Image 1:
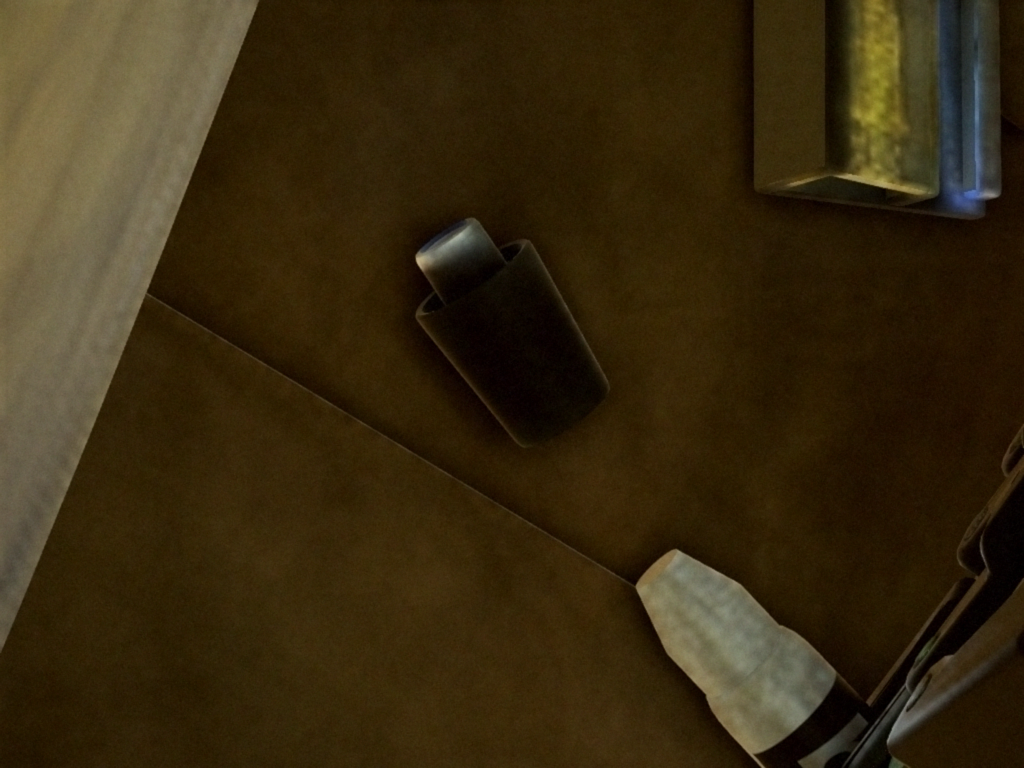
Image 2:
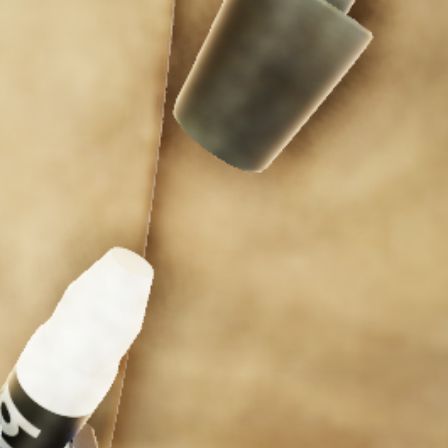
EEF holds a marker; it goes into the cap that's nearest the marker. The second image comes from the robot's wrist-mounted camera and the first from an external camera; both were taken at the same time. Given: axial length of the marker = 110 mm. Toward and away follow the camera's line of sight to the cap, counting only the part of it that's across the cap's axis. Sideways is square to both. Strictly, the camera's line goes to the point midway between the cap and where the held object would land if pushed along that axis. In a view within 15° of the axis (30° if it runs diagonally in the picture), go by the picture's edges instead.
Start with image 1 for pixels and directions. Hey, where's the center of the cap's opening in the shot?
x=563, y=414
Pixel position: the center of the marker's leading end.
x=656, y=568
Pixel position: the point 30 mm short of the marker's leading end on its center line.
x=797, y=718
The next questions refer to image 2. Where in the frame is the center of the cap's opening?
x=220, y=136
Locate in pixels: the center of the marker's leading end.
x=132, y=262
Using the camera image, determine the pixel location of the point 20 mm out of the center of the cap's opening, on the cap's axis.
x=150, y=239
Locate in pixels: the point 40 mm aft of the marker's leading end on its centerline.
x=34, y=419
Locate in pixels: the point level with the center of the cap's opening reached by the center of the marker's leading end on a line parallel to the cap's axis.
x=221, y=131
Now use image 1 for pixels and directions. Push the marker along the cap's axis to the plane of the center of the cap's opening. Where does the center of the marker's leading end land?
x=554, y=418
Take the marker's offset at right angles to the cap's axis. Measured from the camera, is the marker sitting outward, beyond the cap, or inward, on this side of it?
Outward
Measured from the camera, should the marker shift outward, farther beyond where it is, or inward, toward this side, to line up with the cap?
Inward
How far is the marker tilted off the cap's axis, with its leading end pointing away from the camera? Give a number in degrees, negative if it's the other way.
5
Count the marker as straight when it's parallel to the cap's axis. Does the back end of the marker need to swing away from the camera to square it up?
Yes
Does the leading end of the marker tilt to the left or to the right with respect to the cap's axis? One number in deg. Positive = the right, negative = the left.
-9
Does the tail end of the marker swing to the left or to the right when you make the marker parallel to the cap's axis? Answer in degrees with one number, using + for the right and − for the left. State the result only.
-9
